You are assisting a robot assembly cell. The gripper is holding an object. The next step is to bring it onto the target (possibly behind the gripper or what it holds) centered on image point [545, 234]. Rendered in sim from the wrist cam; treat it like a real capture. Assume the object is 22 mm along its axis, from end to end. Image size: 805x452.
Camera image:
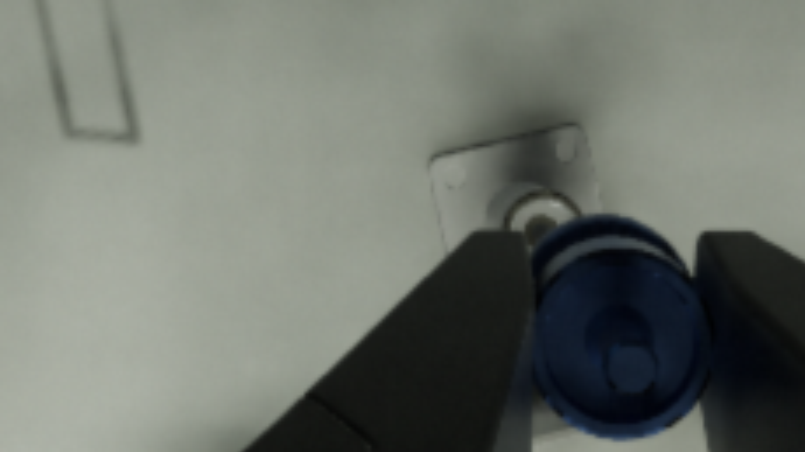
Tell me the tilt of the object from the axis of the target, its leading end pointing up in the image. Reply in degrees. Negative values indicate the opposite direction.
3
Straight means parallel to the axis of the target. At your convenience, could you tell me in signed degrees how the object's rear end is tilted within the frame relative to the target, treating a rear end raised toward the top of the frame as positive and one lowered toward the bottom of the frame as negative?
-3°
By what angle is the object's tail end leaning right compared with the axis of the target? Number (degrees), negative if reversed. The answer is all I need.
-6
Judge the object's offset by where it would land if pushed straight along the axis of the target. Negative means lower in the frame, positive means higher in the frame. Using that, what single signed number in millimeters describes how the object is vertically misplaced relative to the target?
-3 mm
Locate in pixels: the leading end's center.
(603, 303)
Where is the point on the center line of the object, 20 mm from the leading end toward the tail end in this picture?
(628, 361)
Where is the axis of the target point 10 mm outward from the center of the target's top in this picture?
(562, 245)
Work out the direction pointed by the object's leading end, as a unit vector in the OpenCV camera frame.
[0.04, 0.06, 1.00]
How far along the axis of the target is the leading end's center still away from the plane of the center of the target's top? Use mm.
Can't tell exactly from nearly end-on: probably 17 to 31 mm. A look from the side would help.
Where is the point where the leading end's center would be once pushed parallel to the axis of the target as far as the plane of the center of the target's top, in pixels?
(558, 270)
